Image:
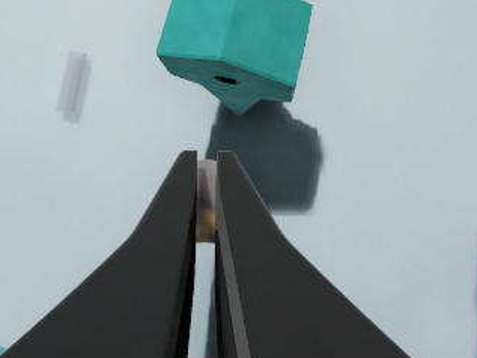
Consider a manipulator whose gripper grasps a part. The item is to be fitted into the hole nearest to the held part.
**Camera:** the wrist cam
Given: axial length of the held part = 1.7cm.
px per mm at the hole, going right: 5.0
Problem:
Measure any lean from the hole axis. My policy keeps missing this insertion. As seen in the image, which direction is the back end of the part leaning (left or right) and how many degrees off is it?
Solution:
Right, 13.7 degrees
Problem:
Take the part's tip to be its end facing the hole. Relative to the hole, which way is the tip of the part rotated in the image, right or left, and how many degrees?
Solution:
Left, 13.7 degrees
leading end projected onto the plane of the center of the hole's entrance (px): (227, 87)
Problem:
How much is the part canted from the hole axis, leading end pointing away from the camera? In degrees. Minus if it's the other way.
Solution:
9.1
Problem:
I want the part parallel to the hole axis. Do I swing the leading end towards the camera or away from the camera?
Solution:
towards
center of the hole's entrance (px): (226, 80)
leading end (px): (207, 162)
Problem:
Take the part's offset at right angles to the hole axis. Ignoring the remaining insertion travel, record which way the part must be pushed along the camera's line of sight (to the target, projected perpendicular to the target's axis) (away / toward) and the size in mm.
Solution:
Toward, 7 mm
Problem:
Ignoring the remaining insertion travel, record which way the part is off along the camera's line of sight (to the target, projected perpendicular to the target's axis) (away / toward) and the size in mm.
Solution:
Away, 7 mm
